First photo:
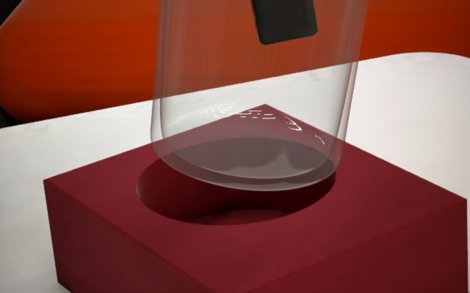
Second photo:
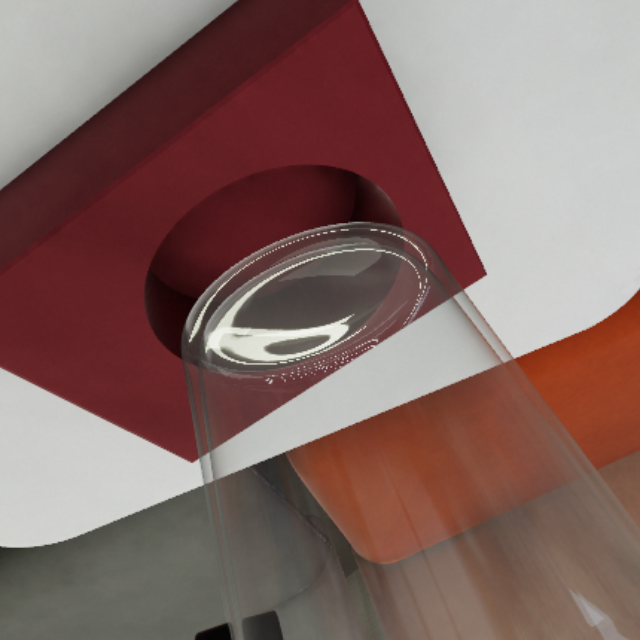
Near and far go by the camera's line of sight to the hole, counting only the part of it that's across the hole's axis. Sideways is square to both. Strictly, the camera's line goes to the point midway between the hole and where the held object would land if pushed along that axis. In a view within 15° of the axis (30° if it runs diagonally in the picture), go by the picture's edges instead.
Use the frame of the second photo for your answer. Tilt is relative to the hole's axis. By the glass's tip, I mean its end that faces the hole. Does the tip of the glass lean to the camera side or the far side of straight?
It leans to the camera side, by 10°.
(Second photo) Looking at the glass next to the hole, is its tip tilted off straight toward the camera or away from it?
Its tip is tilted off toward the camera.
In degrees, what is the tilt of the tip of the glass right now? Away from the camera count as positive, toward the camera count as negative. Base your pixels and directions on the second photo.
-10°
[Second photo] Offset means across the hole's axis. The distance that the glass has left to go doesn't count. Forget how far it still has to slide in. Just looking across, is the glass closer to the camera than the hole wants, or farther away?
farther away
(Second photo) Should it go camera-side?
Yes.
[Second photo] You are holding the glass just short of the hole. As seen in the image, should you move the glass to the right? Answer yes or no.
No
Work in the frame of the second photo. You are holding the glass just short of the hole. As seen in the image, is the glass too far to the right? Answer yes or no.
Yes
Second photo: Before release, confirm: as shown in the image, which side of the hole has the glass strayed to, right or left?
Right
